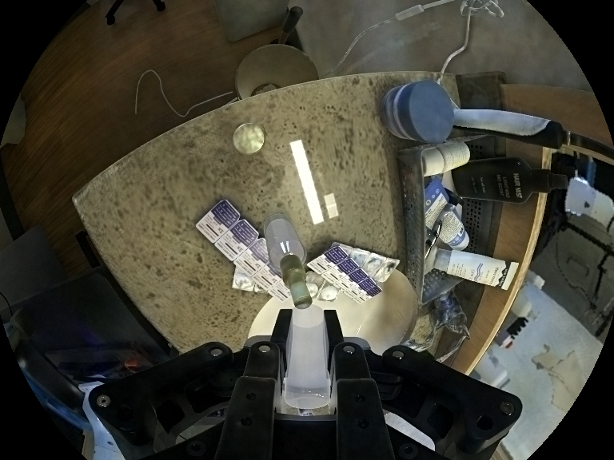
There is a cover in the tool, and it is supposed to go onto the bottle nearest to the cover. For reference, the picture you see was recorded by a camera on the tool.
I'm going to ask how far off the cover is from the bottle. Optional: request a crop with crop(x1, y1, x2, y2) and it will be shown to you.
crop(260, 250, 380, 370)
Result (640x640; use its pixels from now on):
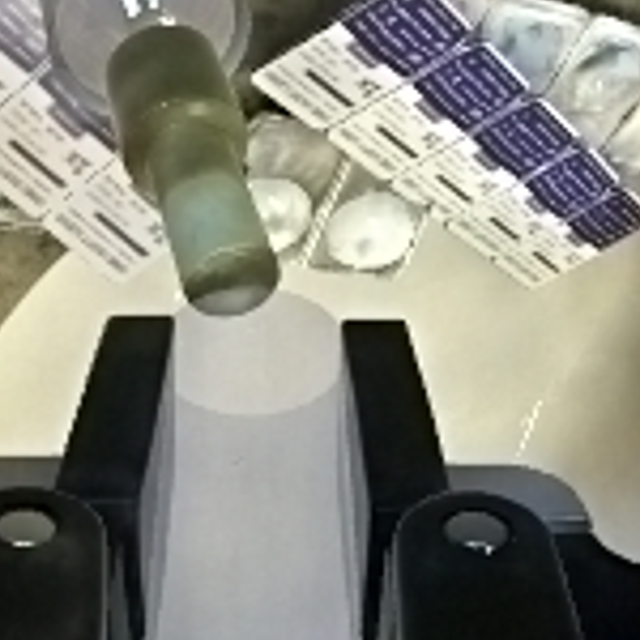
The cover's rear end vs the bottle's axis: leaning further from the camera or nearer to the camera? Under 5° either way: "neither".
neither
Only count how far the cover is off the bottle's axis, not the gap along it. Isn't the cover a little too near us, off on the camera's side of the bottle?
Yes
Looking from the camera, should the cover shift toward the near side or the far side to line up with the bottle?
Far side
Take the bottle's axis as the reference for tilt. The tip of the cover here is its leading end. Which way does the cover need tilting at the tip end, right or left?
Left
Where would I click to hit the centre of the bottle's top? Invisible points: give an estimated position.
(234, 286)
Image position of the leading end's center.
(251, 355)
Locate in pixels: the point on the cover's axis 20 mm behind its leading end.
(252, 497)
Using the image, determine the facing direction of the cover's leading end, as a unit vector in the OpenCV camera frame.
[0.00, -0.40, 0.91]
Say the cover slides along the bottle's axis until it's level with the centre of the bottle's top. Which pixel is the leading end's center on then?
(224, 277)
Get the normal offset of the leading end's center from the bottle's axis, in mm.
2.1
